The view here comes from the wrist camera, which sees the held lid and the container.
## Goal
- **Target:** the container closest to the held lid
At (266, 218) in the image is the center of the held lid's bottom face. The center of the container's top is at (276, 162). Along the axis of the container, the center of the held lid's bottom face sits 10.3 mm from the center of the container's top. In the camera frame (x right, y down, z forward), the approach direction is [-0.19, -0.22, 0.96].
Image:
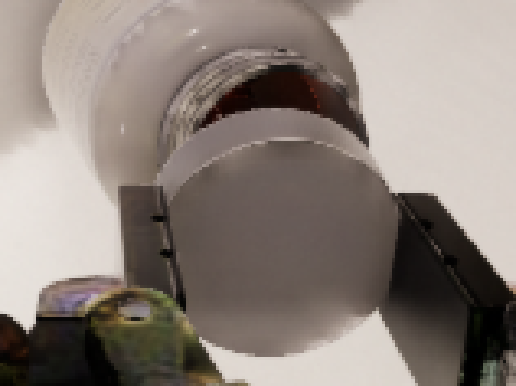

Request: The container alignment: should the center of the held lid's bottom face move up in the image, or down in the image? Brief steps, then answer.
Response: Leading end at (266, 218), container at (276, 162)
Gap along the axis ≈ 10.3 mm
Pushed straight on, it lands at (245, 198)
Its miss has a component of 33.9 px down in the image
Scale that way ≈ 5.48 px/mm
Offset = 33.9 / 5.48 = 6.2 mm
Answer: up
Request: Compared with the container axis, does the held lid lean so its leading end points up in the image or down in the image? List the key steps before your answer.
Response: Leading end at (266, 218)
10 mm back along its center line: (277, 249)
If it were straight, that would be at (289, 239)
The difference has a component of 10.3 px down in the image
At about 6.03 px/mm, that's 10.3 / 6.03 = 1.7 mm
Its tail end leans asin(1.7 / 10) = 10° that way, so its leading end points up in the image
Answer: up
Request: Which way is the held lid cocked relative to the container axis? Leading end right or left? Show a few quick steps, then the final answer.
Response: Leading end at (266, 218)
10 mm back along its center line: (277, 249)
If it were straight, that would be at (289, 239)
The difference has a component of 11.0 px left
At about 6.05 px/mm, that's 11.0 / 6.05 = 1.8 mm
Its tail end leans asin(1.8 / 10) = 10° that way, so its leading end points right
Answer: right
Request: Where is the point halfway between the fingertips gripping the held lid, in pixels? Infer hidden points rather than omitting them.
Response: (270, 244)
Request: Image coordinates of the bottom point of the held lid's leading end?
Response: (258, 319)
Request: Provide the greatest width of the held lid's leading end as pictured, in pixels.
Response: 243 px
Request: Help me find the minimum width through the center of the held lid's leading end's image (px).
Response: 208 px
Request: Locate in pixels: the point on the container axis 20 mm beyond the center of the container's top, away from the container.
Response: (323, 198)
